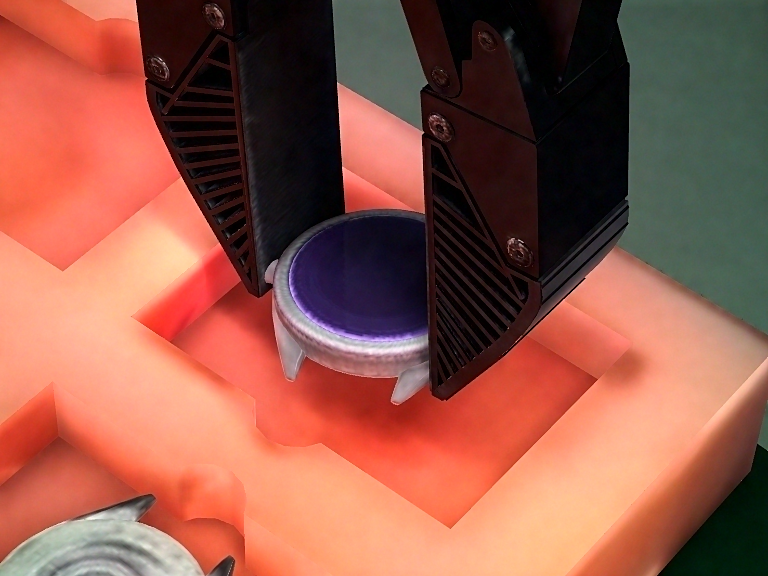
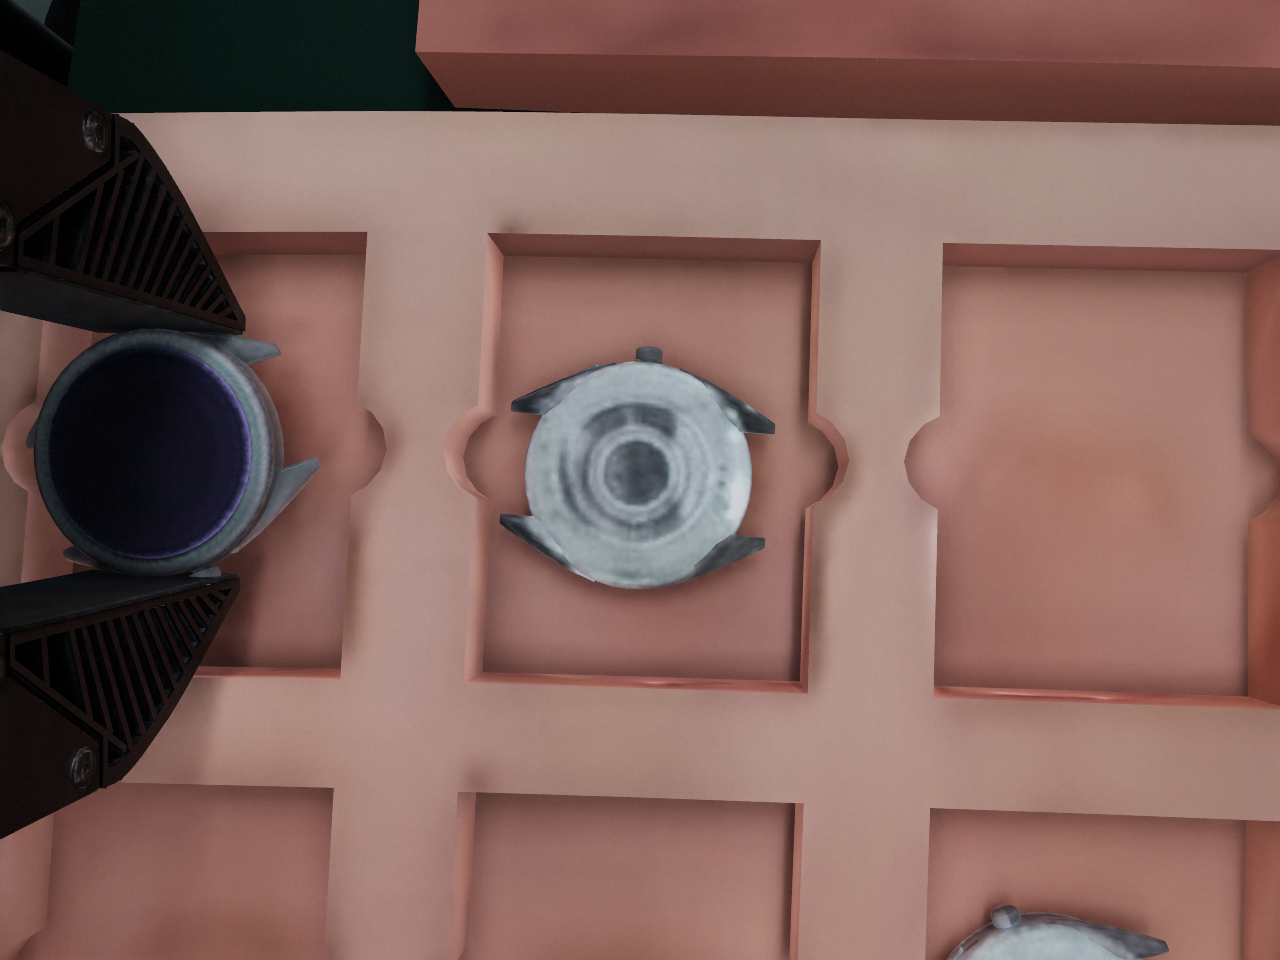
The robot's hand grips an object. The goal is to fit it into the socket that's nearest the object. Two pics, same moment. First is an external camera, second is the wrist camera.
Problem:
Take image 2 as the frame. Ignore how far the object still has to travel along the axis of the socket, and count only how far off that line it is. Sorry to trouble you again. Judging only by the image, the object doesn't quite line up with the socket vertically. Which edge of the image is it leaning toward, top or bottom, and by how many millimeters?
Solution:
Bottom, 1 mm

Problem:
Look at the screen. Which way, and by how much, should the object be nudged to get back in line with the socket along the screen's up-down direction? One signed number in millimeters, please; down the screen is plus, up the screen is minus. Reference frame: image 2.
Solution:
-1 mm

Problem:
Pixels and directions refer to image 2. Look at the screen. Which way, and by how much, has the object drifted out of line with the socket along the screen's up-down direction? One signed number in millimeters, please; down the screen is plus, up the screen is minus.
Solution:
+1 mm

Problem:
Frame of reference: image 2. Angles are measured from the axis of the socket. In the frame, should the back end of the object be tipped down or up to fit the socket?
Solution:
up

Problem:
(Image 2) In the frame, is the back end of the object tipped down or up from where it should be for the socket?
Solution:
down

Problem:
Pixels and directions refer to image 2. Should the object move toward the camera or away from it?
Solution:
toward
